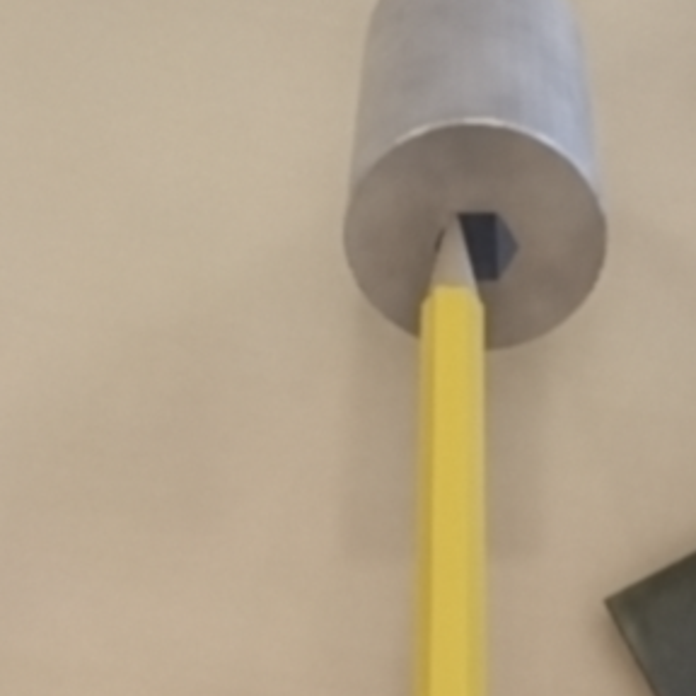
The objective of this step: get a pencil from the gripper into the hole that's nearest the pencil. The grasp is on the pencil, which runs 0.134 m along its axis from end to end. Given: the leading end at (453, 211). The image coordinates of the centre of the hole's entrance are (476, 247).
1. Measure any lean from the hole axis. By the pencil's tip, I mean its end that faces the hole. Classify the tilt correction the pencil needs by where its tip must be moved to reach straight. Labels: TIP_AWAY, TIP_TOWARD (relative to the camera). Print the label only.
TIP_AWAY
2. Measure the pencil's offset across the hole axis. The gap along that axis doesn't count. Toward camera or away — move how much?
7.0 mm away from the camera.
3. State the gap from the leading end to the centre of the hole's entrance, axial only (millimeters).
2.2 mm
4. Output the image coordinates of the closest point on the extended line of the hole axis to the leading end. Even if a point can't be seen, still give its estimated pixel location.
(476, 256)
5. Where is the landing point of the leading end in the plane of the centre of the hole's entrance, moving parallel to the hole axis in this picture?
(453, 202)
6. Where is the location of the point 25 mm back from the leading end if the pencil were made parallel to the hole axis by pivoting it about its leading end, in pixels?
(451, 328)
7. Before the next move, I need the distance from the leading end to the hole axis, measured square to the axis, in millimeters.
7.7 mm
